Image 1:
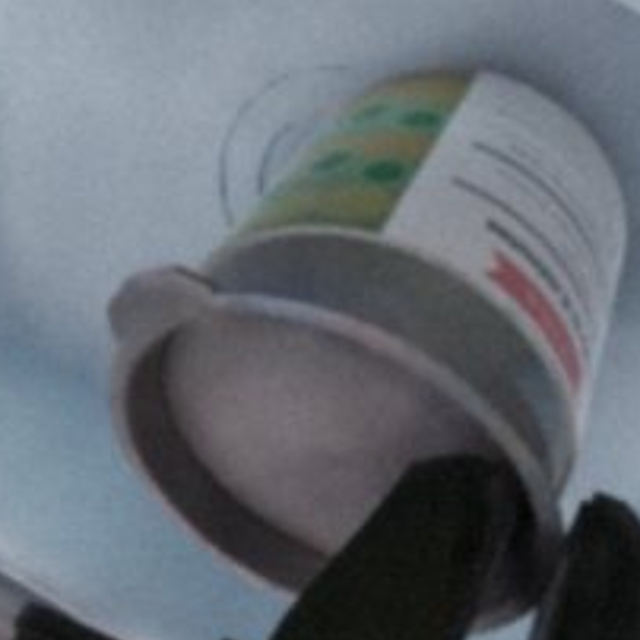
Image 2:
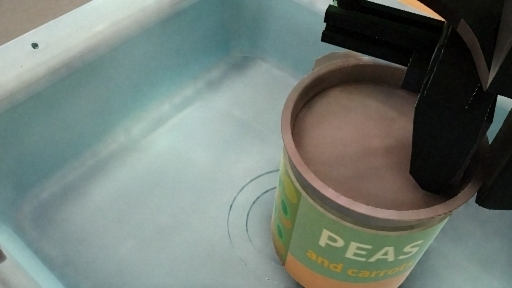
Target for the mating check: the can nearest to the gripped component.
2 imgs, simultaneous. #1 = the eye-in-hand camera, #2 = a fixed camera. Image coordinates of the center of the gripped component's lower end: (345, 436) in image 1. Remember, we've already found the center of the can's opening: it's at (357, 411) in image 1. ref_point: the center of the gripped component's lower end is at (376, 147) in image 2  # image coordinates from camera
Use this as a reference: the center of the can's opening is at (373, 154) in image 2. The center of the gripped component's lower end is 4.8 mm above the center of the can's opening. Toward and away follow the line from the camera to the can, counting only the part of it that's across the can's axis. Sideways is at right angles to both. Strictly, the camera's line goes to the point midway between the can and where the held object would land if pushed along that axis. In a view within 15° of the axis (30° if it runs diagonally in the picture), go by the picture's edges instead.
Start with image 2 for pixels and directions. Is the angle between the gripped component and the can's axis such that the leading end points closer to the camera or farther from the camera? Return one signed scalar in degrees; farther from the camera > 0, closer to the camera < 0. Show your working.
Leading end at (376, 147)
10 mm back along its center line: (383, 128)
If it were straight, that would be at (384, 127)
The difference has a component of 1.2 px closer to the camera
At about 2.19 px/mm, that's 1.2 / 2.19 = 0.5 mm
Its back end leans asin(0.5 / 10) = 3° that way, so its leading end points farther from the camera
So: +3
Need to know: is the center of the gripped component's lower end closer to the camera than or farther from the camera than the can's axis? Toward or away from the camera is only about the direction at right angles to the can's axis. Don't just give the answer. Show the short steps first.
Image 2: leading end at (376, 147), can at (373, 154)
Image 1: leading end at (345, 436), can at (357, 411)
Let g be the gap along the axis, d the offset away from image 2's camera, and s the offset to the right in image 2
s ≈ 0.0 mm
In image 2 it looks 2.6 mm out along the axis: 0.67 g + 0.74 d = 2.6
In image 1 it looks 4.0 mm out along the axis: 0.73 g - 0.67 d - 0.14 s = 4.0
Solving: g = 4.8 mm, d = -0.8 mm
So: closer
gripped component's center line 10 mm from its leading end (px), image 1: (319, 487)
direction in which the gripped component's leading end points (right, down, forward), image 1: [0.39, -0.63, 0.67]
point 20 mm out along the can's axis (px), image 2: (389, 115)
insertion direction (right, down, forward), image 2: [-0.06, 0.64, 0.77]
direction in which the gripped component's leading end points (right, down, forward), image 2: [-0.02, 0.61, 0.80]
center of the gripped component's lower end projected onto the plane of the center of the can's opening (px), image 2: (373, 156)
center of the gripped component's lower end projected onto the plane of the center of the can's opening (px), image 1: (357, 415)
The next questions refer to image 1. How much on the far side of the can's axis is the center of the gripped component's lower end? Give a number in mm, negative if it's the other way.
+0.8
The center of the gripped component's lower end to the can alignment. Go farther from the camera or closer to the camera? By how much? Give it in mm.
closer, 0.8 mm
